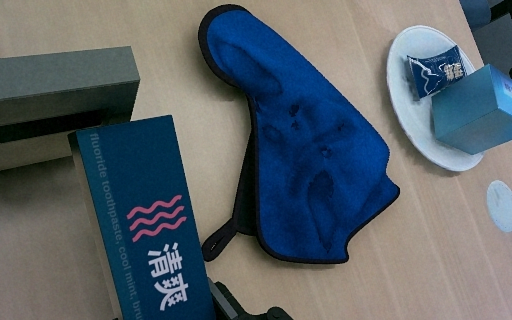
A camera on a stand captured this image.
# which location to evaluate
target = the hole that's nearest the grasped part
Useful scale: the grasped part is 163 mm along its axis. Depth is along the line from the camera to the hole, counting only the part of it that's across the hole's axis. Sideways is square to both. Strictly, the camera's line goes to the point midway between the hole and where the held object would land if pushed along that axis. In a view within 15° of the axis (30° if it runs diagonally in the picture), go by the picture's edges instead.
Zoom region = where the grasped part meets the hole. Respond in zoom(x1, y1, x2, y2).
zoom(0, 10, 310, 320)
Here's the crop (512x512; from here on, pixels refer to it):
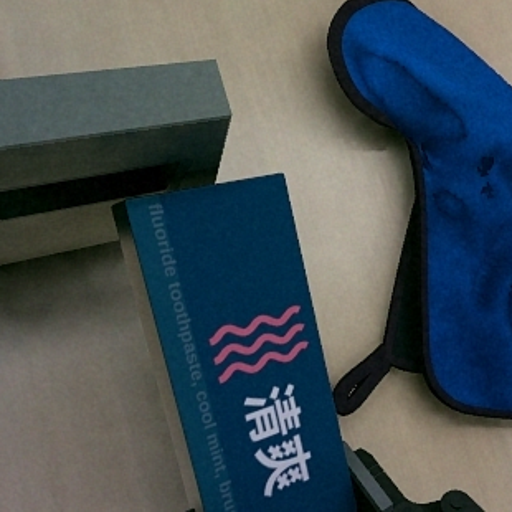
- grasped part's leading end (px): (197, 188)
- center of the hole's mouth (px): (86, 191)
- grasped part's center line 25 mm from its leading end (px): (213, 256)
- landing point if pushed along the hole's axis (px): (193, 176)
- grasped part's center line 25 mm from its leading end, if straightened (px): (216, 255)

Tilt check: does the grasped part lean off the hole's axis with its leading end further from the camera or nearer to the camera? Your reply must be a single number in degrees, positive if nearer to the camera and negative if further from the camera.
14

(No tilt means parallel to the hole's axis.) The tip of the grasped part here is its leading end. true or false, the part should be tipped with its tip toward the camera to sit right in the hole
false

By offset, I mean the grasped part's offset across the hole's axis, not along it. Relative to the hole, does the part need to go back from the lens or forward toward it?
Forward toward the lens, 5.0 mm.

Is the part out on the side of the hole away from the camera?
Yes
